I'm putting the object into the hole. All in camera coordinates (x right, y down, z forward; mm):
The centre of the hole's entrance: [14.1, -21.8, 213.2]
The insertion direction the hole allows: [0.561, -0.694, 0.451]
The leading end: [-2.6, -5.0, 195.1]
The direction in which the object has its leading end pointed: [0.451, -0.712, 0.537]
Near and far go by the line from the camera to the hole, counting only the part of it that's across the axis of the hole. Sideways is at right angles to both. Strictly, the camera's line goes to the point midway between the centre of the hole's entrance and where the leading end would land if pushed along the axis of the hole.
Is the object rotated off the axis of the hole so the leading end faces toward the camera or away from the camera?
Away
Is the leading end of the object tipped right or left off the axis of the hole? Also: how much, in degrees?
5.4° left
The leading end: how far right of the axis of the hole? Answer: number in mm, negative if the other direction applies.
-2.5
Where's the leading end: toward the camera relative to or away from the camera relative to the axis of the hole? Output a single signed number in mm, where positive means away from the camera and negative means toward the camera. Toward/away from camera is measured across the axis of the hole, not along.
-5.4
